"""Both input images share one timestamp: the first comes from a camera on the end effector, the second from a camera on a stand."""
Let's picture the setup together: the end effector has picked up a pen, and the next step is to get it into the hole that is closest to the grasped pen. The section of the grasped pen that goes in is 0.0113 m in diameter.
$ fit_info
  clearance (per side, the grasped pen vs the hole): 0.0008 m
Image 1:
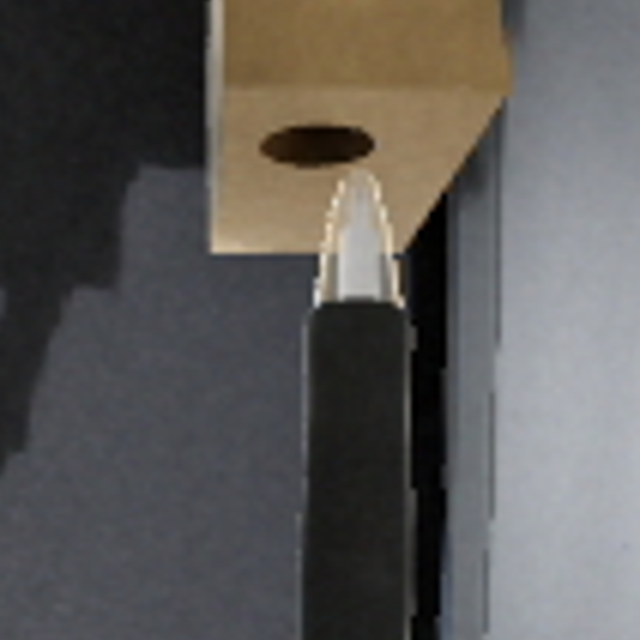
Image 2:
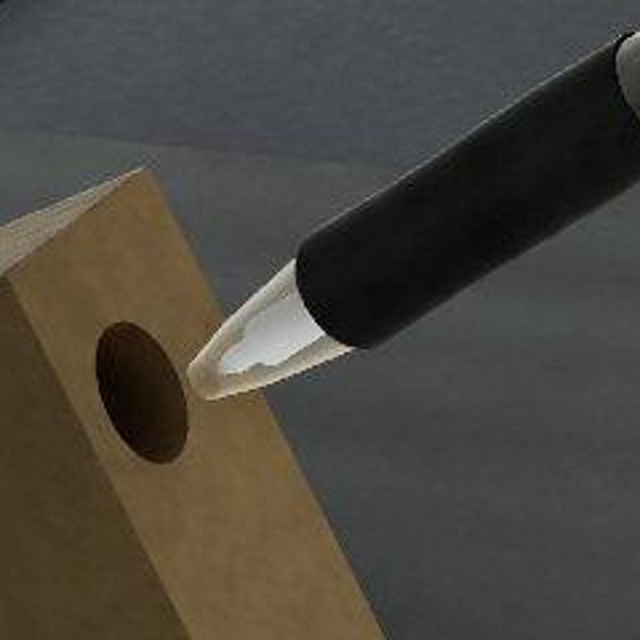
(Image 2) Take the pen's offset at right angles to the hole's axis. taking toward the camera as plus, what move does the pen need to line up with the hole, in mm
+4.9 mm

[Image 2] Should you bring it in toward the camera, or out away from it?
In toward the camera

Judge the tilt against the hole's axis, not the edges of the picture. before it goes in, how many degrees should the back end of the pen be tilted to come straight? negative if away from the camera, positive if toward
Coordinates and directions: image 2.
-5.3°

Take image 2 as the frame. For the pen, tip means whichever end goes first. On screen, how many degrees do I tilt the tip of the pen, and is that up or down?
8.6°, up

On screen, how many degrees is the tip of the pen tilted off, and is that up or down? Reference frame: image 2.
8.6°, down
